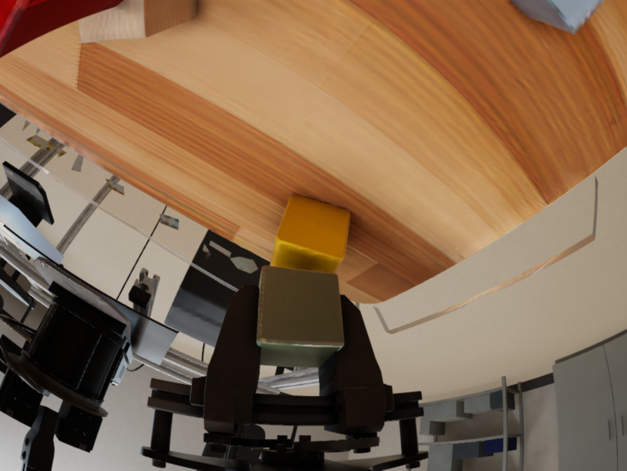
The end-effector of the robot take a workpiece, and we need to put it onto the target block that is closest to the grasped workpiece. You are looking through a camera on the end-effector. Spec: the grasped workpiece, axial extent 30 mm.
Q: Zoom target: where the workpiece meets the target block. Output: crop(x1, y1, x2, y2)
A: crop(210, 200, 420, 410)
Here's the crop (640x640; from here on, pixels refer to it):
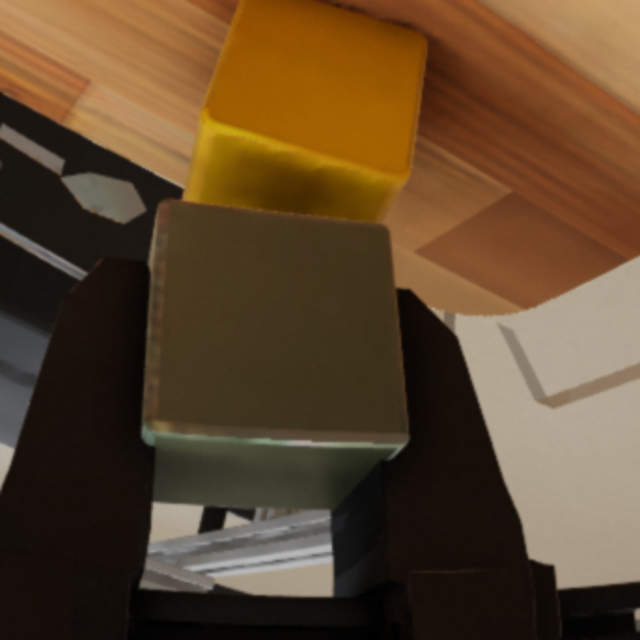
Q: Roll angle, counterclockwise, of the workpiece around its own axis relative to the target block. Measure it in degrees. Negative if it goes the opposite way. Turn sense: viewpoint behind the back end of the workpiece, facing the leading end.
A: 0
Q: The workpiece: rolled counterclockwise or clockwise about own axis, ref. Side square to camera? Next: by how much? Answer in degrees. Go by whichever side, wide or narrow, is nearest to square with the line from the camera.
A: clockwise, 10°
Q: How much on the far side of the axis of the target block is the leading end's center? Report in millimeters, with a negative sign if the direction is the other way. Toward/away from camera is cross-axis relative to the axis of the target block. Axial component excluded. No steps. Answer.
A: -0.4
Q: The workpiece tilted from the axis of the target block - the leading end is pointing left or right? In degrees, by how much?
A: left, 12°
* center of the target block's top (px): (281, 212)
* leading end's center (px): (256, 265)
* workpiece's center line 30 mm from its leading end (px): (258, 477)
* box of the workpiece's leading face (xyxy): [140, 193, 391, 321]
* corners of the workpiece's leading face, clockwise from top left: (158, 193), (391, 217), (333, 321), (140, 305)
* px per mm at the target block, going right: 7.0
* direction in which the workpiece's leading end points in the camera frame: [-0.04, -0.76, 0.65]
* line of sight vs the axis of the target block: 57°
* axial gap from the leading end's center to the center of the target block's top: 9.7 mm
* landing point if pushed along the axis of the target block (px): (270, 208)
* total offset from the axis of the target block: 1.7 mm
